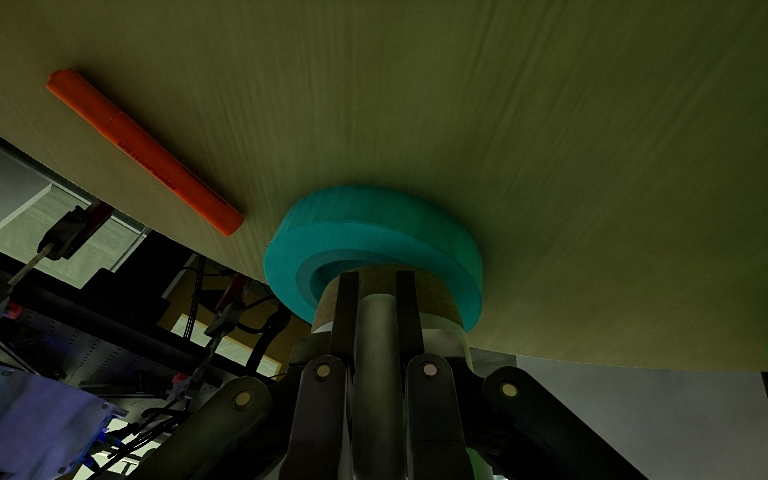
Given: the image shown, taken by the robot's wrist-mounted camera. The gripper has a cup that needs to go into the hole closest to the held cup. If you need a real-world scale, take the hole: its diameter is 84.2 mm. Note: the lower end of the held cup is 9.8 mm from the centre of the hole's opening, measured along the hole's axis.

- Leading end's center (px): (386, 295)
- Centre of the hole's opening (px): (368, 299)
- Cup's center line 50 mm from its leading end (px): (389, 380)
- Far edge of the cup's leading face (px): (378, 320)
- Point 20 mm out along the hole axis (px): (361, 325)
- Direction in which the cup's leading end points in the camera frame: [-0.03, -0.80, 0.60]
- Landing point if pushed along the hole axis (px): (389, 282)
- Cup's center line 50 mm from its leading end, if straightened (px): (367, 376)

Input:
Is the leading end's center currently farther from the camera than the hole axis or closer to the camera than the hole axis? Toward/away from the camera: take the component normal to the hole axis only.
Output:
Closer

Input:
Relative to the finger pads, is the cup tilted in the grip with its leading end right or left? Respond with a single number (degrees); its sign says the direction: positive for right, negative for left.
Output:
-0.1

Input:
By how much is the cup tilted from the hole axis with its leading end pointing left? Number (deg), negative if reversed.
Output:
13.2

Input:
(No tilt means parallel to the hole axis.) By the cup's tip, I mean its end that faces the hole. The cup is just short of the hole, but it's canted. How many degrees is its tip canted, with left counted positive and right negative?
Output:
+13.2°

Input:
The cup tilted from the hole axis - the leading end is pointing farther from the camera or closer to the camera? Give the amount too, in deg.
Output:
Closer, 2.7°

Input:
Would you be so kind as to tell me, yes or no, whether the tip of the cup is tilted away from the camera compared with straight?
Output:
No
